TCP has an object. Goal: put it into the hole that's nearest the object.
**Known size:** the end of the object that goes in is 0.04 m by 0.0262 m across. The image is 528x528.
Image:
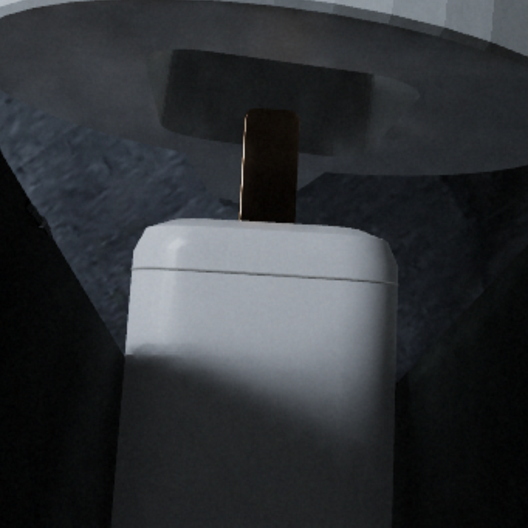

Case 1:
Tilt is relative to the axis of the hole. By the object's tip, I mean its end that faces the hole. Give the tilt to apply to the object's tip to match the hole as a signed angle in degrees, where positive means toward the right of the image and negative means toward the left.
+4°
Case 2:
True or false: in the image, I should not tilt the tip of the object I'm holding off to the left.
True
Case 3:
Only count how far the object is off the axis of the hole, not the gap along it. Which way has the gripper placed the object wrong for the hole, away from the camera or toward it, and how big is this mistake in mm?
Toward the camera, 2 mm.
